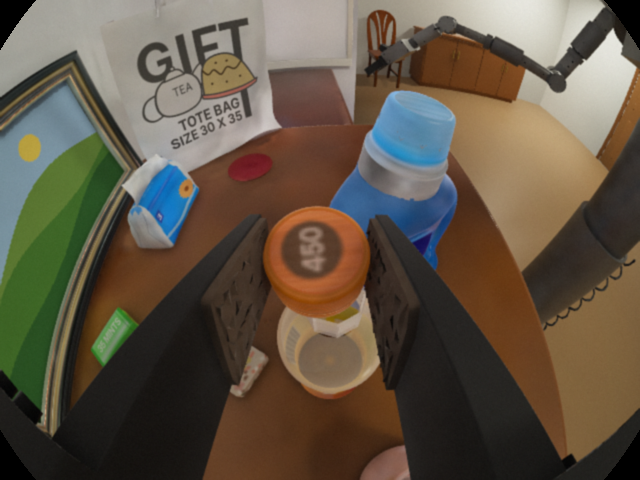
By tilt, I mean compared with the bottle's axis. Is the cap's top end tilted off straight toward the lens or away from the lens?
Toward the lens, 9 degrees.

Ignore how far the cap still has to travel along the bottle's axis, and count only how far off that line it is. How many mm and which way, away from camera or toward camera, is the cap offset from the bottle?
1 mm away from the camera.

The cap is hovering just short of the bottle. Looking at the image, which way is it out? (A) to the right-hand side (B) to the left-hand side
B
